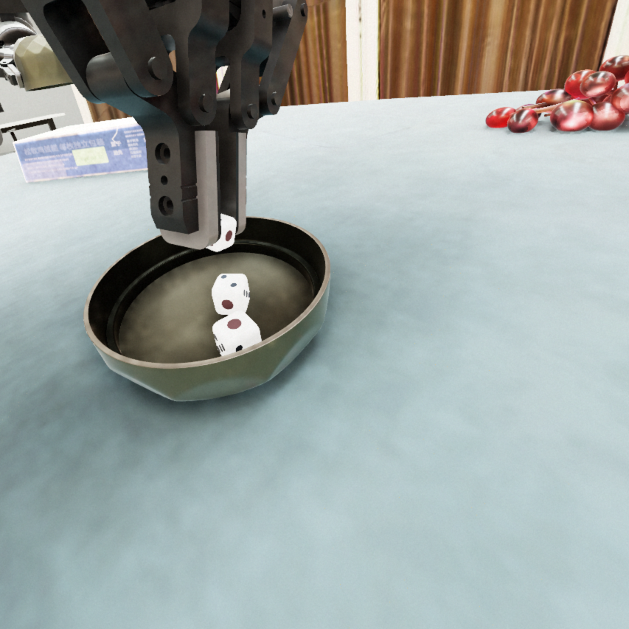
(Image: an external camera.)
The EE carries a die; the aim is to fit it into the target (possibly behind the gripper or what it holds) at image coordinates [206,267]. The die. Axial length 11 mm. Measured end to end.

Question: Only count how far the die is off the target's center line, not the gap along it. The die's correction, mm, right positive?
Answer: -4.4 mm
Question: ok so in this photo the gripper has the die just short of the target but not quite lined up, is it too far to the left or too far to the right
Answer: too far to the right
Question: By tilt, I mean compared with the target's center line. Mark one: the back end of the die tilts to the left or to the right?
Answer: right
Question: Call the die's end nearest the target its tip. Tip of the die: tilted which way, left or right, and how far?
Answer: 18.0° to the left
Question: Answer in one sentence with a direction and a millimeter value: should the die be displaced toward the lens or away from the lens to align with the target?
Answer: It should be displaced 4.8 mm toward the lens.
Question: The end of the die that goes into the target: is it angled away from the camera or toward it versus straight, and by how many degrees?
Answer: Toward the camera, 4.0°
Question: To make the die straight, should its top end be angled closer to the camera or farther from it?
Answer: It should be angled closer to the camera.
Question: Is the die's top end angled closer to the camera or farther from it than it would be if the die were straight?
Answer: It's angled farther from the camera.
